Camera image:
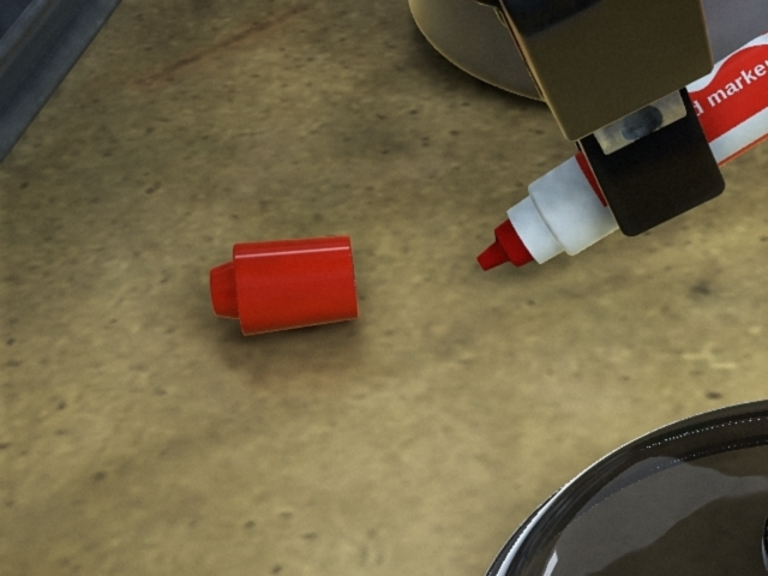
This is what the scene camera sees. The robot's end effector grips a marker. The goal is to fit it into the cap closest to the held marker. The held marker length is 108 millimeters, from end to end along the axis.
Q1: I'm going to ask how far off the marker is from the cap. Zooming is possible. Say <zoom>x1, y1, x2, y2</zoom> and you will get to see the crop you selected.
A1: <zoom>290, 120, 640, 470</zoom>
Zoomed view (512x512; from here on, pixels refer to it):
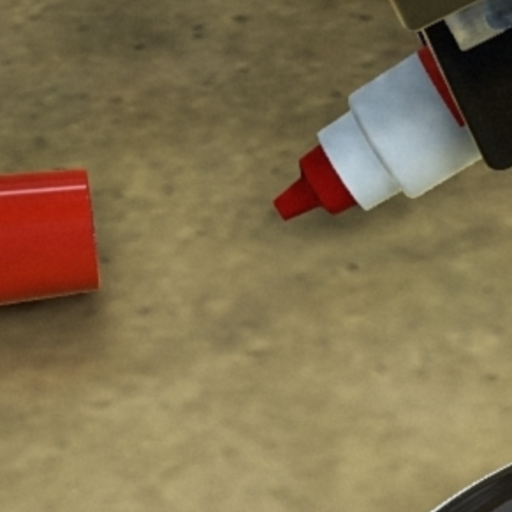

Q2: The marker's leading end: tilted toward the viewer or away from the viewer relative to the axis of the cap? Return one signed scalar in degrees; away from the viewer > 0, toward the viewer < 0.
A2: 12

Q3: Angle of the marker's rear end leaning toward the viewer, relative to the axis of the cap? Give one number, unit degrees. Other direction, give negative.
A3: 12

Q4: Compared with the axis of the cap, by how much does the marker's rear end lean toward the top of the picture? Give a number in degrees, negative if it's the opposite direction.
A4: 26

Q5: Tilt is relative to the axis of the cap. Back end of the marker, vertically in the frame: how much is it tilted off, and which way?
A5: 26°, up
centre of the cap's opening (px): (93, 229)
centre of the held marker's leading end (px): (279, 210)
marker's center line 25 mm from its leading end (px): (438, 111)
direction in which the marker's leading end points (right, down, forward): [-0.83, 0.52, 0.18]
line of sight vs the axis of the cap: 90 degrees
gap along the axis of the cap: 25.0 mm
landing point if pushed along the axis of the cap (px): (94, 231)
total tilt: 28 degrees
